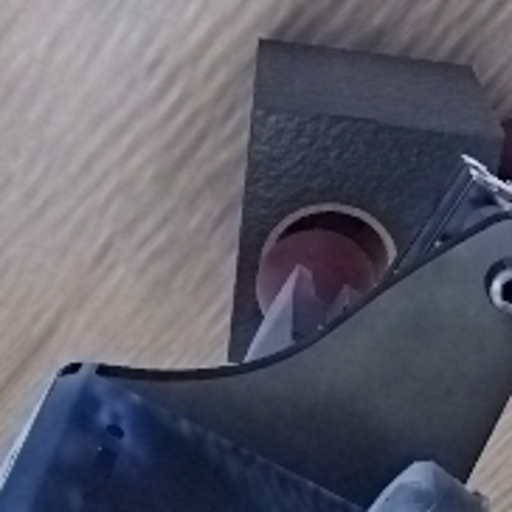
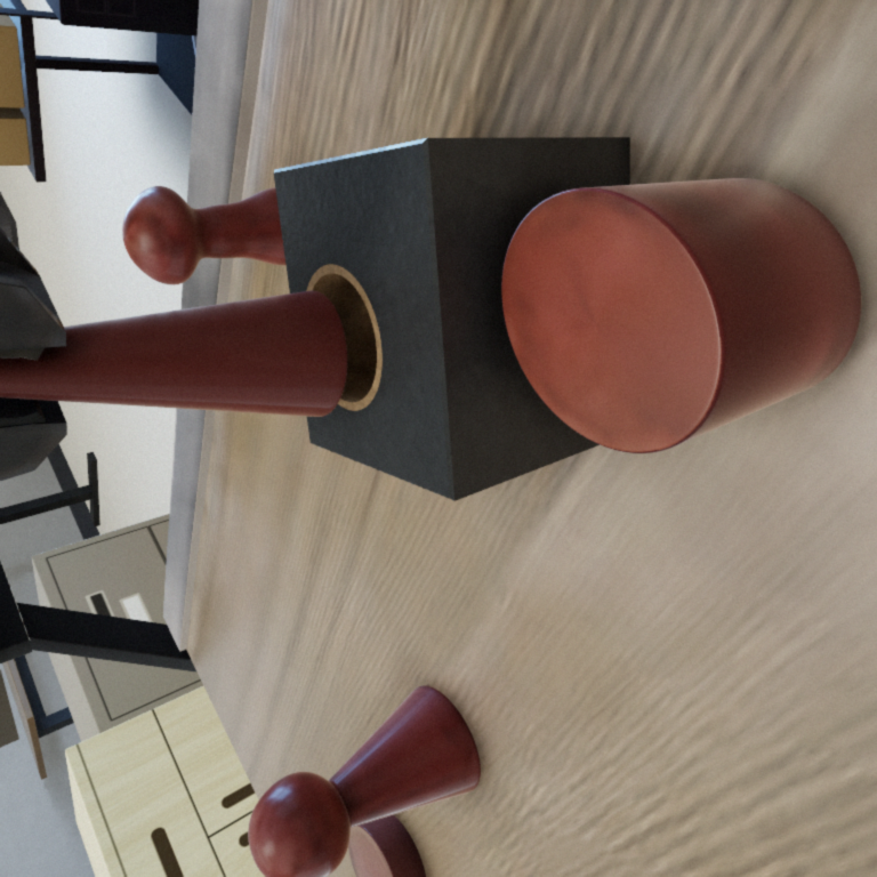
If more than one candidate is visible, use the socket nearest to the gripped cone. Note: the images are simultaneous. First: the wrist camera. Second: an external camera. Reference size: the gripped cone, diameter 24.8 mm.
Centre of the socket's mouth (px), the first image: [329, 266]
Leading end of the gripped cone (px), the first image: [316, 285]
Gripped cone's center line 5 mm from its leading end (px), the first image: [316, 293]
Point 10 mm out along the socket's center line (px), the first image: [330, 288]
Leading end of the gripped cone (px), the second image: [316, 354]
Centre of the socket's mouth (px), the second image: [340, 339]
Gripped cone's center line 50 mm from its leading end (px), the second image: [31, 366]
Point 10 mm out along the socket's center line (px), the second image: [295, 347]
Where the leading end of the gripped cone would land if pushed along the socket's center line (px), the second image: [334, 350]
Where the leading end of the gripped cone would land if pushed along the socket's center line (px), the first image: [315, 276]

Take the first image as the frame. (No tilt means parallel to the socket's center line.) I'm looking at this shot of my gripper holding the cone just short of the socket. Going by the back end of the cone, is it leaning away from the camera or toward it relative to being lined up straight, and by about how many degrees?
Toward the camera, 8°

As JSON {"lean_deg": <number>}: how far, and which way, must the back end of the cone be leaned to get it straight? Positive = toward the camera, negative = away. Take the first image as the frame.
{"lean_deg": -8}

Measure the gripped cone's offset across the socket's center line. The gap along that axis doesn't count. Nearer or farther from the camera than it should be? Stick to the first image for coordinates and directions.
farther
